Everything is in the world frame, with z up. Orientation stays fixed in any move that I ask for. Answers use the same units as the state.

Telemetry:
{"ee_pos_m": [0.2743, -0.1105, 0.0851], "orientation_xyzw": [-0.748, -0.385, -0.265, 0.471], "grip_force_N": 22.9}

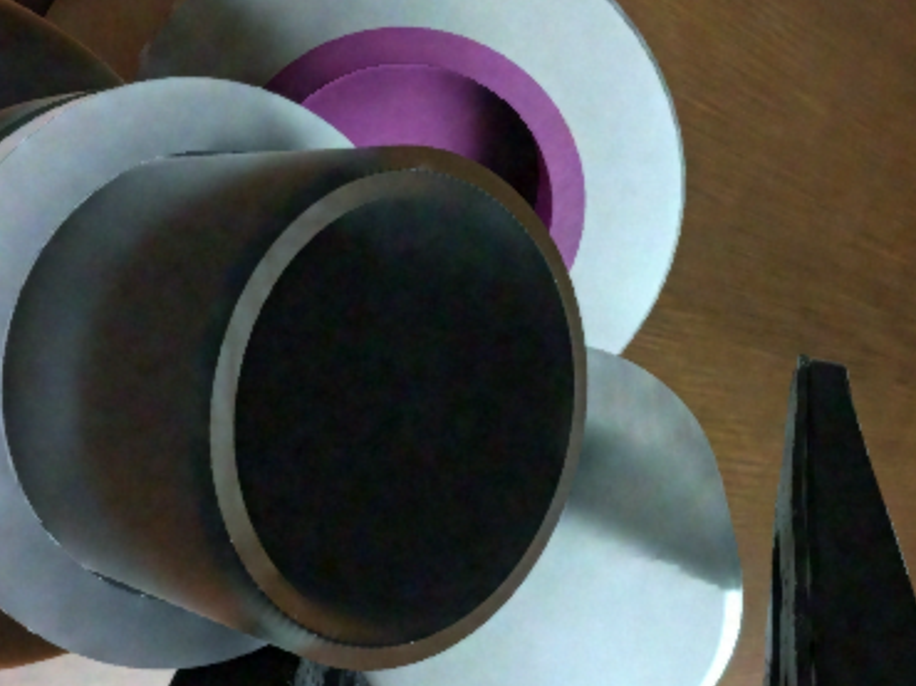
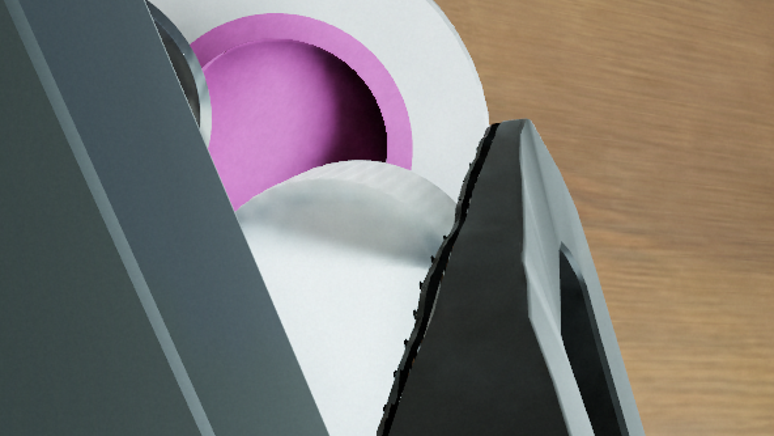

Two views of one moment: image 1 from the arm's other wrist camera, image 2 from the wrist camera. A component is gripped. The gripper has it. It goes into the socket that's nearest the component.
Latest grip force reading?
22.9 N

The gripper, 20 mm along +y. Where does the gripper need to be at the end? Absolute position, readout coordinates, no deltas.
[0.2743, -0.0905, 0.0851]
